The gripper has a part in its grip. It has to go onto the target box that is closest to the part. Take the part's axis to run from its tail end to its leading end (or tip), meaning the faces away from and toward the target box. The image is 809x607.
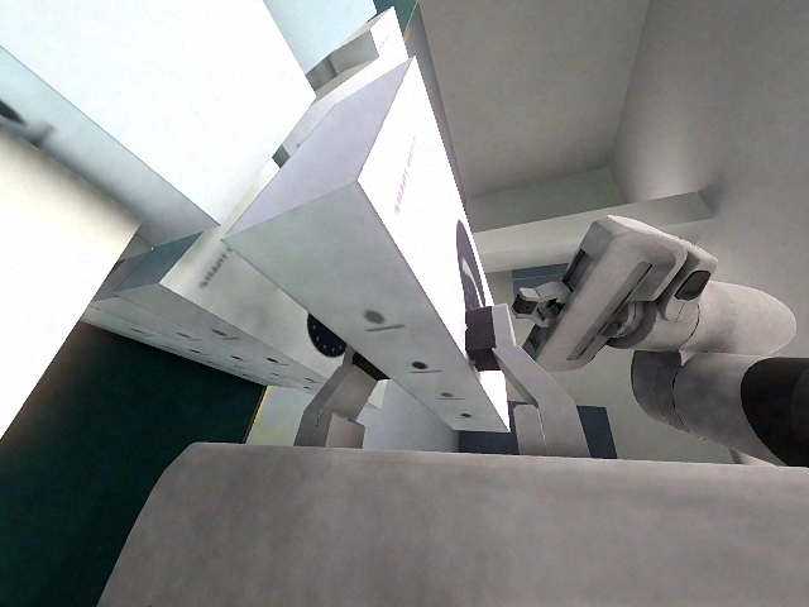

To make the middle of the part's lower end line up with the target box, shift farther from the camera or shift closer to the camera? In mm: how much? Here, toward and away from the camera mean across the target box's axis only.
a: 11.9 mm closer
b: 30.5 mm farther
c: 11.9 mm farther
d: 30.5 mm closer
c
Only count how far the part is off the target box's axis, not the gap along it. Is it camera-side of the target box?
Yes.
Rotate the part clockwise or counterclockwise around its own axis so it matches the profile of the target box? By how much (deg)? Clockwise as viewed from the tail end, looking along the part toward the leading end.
Counterclockwise, 2.1 deg
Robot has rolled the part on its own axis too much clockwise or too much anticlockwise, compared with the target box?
clockwise
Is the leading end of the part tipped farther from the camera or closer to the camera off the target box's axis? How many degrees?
Farther, 1.1 deg
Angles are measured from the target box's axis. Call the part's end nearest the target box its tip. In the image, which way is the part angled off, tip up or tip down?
Tip down
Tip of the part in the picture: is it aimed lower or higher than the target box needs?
lower
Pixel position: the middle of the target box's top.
[338, 312]
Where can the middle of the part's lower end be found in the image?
[408, 308]
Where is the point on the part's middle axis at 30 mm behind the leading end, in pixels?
[467, 298]
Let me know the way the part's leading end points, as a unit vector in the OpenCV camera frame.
[-0.90, 0.16, 0.41]
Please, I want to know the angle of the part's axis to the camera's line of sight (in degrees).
66.3 deg
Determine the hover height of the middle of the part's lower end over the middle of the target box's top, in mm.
53.4 mm
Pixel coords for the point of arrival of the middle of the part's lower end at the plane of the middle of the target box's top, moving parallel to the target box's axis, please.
[325, 314]
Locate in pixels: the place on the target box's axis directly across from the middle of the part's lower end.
[416, 305]
